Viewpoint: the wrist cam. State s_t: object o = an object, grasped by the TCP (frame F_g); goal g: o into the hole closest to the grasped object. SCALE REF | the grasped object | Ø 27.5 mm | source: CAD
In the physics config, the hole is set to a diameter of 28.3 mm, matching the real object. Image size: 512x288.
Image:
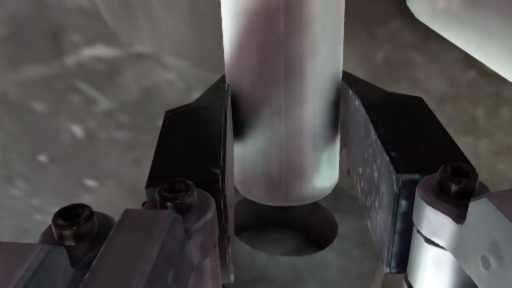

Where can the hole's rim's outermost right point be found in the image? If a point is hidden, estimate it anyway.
[338, 228]
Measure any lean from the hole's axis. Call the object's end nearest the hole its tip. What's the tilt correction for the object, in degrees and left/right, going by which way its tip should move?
7° left
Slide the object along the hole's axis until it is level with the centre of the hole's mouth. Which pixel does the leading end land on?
[281, 207]
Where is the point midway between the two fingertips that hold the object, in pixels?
[281, 81]
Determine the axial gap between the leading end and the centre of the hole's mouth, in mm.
8.5 mm
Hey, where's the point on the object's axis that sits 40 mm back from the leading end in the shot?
[282, 25]
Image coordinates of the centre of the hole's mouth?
[282, 220]
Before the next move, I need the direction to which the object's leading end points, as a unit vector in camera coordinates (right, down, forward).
[0.04, 0.91, 0.42]
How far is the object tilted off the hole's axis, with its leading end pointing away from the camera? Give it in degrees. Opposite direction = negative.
-1
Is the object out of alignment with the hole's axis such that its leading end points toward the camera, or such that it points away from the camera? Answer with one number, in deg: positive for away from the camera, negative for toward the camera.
-1
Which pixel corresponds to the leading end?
[285, 179]
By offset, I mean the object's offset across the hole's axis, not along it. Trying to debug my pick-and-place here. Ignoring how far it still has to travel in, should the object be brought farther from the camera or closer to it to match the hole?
Closer
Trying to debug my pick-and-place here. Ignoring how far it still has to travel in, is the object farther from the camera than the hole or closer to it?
Farther
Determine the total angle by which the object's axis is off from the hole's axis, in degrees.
7°
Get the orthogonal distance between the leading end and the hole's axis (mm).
6.4 mm
